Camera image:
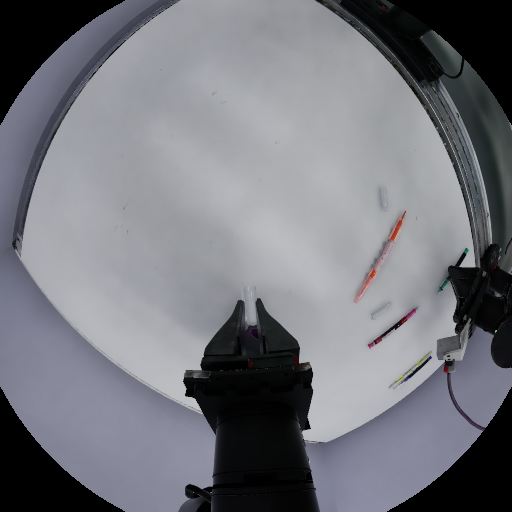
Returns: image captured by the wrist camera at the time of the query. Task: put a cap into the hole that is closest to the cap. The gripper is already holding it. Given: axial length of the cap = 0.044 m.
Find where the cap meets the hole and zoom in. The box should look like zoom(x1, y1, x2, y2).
zoom(190, 280, 290, 380)
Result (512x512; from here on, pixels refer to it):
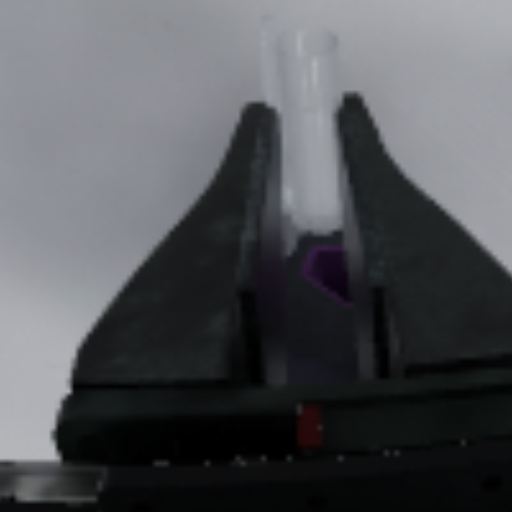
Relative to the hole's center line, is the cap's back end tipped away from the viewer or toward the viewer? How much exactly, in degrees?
away, 15°
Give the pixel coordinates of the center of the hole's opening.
(352, 272)
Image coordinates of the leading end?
(313, 214)
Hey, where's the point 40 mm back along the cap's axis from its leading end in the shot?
(297, 38)
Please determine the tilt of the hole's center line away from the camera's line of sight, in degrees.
34°
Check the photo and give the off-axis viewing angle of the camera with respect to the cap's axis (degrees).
53°
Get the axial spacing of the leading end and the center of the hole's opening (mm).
18.6 mm
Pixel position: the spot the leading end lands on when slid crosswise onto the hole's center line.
(350, 220)
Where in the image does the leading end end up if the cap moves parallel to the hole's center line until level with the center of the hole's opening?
(317, 266)
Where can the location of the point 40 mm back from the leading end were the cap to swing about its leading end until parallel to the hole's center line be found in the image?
(301, 73)
